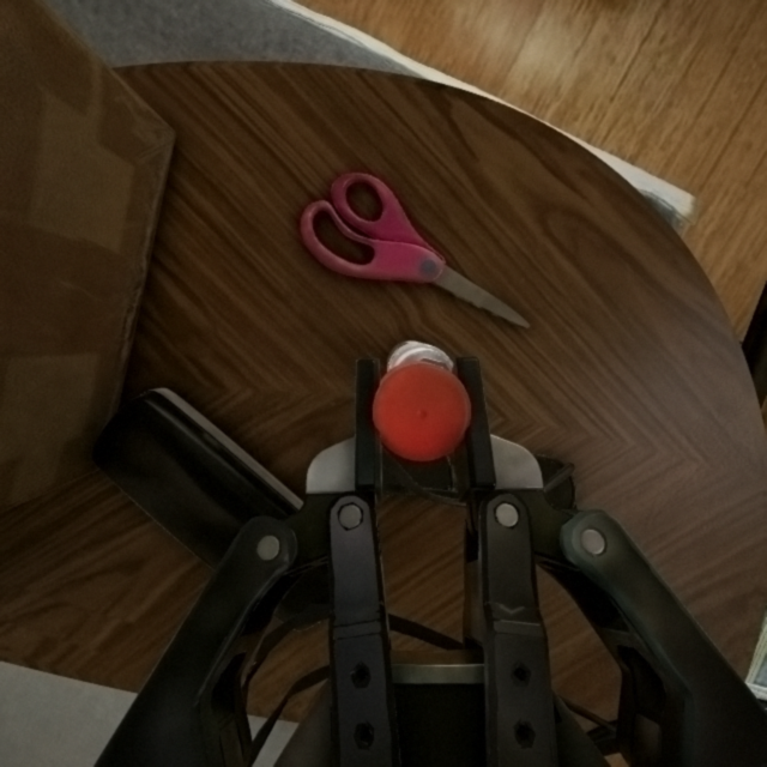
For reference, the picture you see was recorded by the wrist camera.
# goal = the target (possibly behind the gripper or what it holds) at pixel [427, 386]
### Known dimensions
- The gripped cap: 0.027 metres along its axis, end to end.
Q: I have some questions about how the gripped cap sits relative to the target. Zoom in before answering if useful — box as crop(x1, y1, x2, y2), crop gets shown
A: crop(360, 340, 520, 500)
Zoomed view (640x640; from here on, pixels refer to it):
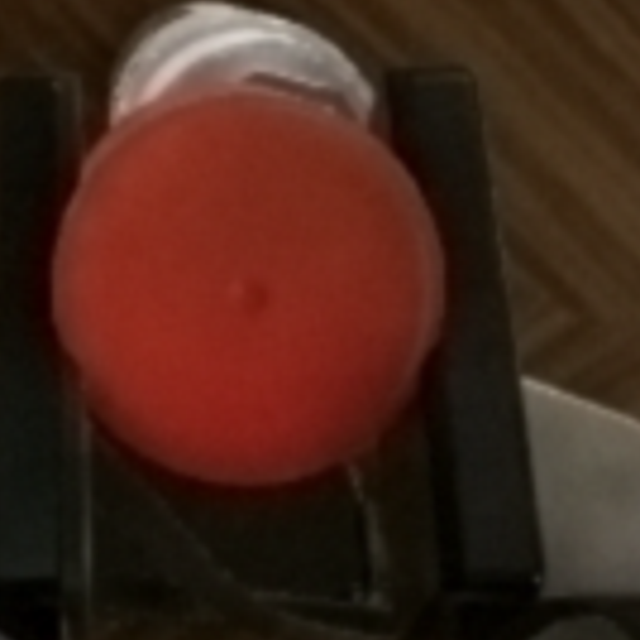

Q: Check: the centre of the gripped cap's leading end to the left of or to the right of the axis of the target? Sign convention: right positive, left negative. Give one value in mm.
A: -4

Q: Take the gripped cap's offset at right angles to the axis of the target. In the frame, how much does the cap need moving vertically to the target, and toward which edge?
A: 5 mm, toward the top edge

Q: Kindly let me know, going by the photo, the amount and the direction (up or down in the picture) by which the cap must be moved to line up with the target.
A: Up, 5 mm

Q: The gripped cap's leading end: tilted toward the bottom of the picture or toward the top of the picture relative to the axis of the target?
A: down

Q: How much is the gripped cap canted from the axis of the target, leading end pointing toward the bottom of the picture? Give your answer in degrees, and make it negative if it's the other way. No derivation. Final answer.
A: 3
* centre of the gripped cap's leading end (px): [223, 245]
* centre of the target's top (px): [272, 183]
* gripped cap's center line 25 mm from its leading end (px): [248, 291]
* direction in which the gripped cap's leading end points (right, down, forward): [0.01, -0.08, 1.00]

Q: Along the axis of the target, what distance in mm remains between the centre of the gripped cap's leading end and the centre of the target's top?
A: Unclear when looking along the axis: probably 0 to 15 mm. A side view would settle it.
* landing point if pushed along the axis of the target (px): [220, 238]
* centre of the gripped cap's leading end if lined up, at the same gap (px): [277, 189]
